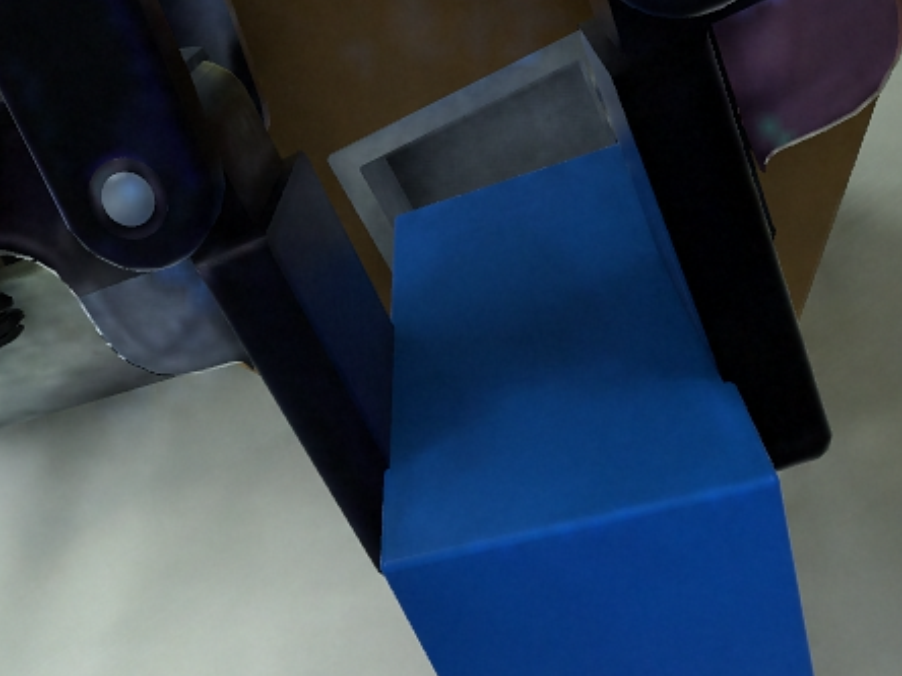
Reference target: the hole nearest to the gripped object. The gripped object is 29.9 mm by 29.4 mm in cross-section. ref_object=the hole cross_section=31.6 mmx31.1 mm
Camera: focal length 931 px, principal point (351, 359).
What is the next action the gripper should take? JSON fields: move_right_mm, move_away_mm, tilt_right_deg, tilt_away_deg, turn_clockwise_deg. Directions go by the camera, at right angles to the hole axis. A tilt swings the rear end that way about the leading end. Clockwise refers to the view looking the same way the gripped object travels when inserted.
{"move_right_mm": -0.8, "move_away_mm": -6.3, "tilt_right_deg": 1, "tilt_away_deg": -1, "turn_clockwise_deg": -7}
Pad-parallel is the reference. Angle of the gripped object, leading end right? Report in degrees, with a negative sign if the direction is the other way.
0
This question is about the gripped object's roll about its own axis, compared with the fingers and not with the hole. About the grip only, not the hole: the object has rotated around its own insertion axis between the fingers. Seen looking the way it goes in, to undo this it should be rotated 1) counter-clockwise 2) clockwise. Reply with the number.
1
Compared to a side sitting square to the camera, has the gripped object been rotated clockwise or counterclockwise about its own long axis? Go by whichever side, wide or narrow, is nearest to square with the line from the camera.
counterclockwise
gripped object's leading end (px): (535, 276)
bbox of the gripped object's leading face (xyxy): [393, 140, 669, 390]
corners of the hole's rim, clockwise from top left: (358, 167), (582, 57), (663, 260), (458, 345)
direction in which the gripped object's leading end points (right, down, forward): [0.06, -0.58, 0.81]
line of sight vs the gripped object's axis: 31°
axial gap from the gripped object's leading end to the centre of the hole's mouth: 6.7 mm
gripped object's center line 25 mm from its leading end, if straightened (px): (563, 387)
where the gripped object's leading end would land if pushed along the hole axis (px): (529, 253)
